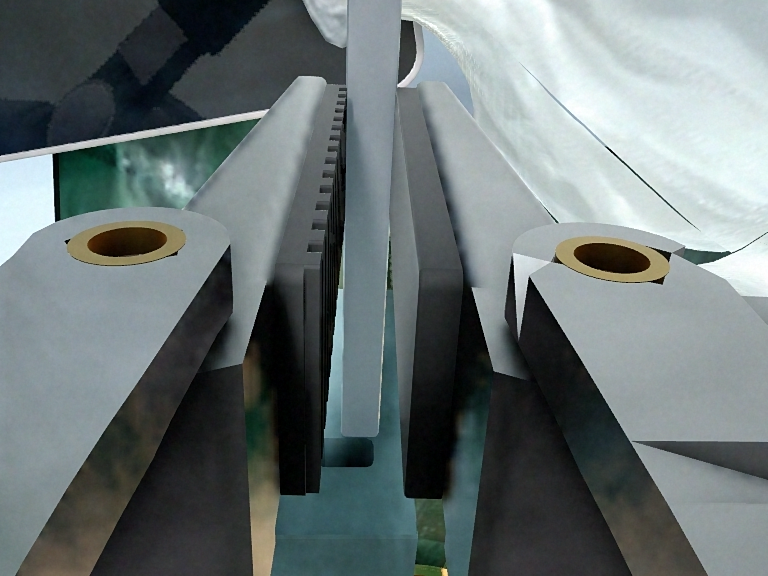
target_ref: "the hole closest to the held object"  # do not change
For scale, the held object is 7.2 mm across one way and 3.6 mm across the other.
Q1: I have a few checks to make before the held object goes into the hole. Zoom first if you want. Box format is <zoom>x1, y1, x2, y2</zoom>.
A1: <zoom>250, 290, 460, 500</zoom>
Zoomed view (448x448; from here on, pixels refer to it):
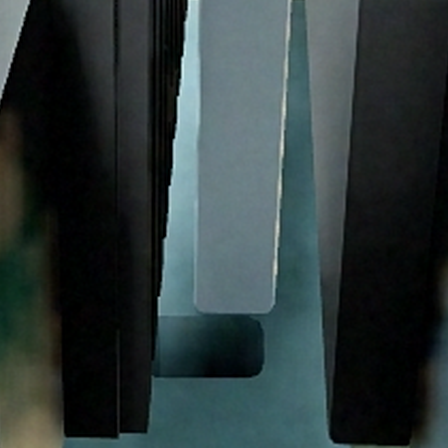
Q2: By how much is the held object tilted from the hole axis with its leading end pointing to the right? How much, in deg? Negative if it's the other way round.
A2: 0
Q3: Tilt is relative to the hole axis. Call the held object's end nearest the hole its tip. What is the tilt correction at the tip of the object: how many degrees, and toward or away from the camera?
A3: 2° away from the camera
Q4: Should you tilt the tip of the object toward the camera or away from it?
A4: away
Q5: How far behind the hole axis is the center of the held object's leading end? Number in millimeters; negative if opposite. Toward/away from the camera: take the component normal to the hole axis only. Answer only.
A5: 2
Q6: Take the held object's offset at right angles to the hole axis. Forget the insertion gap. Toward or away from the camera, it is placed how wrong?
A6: Too far away from the camera
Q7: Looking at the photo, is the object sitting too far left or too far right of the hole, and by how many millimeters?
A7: Too far right, 3 mm
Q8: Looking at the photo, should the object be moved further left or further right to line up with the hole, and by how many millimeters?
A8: Further left, 3 mm
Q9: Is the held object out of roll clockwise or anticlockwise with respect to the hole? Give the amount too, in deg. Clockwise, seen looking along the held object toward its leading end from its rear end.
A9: 1° clockwise
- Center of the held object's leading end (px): [234, 302]
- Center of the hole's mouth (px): [203, 346]
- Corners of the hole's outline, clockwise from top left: [144, 315], [263, 316], [265, 378], [141, 377]
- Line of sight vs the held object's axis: 45°
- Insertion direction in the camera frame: [-0.05, 0.81, 0.58]
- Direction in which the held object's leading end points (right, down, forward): [-0.04, 0.83, 0.56]
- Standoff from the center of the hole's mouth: 4 mm
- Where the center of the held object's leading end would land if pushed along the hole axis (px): [232, 330]
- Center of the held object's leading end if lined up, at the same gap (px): [204, 318]
